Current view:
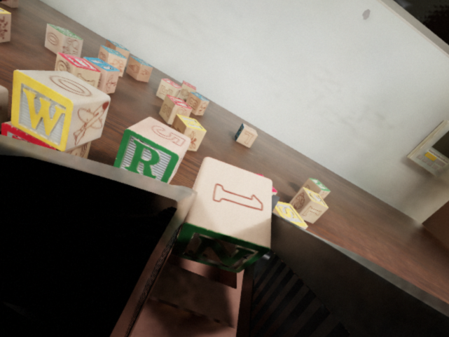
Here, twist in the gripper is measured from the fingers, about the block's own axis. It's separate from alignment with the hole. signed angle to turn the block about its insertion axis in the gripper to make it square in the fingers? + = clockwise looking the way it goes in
+3°
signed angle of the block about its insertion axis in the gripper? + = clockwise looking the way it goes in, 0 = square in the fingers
-3°
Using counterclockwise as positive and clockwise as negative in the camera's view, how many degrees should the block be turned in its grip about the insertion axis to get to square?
-3°
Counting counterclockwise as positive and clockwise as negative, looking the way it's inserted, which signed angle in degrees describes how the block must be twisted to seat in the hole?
-3°
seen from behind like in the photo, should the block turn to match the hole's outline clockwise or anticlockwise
clockwise
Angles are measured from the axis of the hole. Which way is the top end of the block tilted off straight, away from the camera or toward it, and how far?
Toward the camera, 23 degrees
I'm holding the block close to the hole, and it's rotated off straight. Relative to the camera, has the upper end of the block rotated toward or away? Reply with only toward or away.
toward
